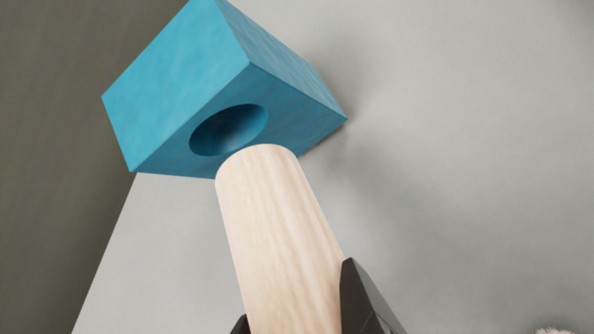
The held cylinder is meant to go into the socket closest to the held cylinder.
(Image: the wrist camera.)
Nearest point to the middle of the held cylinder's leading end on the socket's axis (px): (253, 178)
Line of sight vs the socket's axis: 61.4 degrees
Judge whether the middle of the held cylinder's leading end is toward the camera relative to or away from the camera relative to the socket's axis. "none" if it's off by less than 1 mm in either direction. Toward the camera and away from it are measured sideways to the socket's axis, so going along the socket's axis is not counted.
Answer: none
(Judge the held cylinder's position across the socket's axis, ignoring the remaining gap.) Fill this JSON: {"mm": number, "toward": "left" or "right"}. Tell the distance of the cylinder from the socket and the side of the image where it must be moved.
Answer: {"mm": 2.3, "toward": "left"}
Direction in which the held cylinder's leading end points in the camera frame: [-0.32, -0.67, 0.67]
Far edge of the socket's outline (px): (238, 148)
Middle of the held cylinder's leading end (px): (257, 176)
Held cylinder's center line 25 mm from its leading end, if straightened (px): (279, 219)
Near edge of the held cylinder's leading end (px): (245, 147)
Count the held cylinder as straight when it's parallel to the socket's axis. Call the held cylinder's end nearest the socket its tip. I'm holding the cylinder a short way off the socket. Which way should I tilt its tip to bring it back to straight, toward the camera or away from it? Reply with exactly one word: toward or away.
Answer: toward
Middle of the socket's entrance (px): (229, 131)
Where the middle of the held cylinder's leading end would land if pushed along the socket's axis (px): (233, 130)
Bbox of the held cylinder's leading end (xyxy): [214, 143, 298, 205]
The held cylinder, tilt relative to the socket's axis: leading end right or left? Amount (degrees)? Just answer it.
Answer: 5.5 degrees right
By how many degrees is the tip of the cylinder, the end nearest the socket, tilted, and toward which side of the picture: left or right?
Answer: 5.5° to the right
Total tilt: 23.0 degrees
